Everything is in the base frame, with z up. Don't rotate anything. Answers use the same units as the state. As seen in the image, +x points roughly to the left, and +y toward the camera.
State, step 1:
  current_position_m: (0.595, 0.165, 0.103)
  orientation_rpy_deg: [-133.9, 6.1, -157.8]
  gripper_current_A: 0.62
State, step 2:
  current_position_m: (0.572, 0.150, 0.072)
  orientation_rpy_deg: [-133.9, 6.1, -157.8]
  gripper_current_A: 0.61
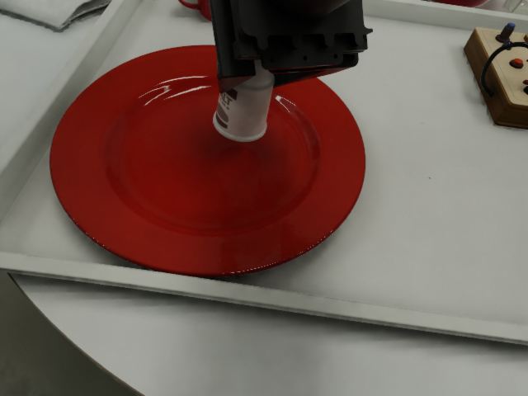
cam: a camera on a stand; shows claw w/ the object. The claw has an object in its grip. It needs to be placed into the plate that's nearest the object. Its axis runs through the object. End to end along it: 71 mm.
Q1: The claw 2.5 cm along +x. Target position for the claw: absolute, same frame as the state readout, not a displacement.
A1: (0.597, 0.150, 0.072)

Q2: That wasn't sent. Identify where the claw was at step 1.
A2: (0.595, 0.165, 0.103)
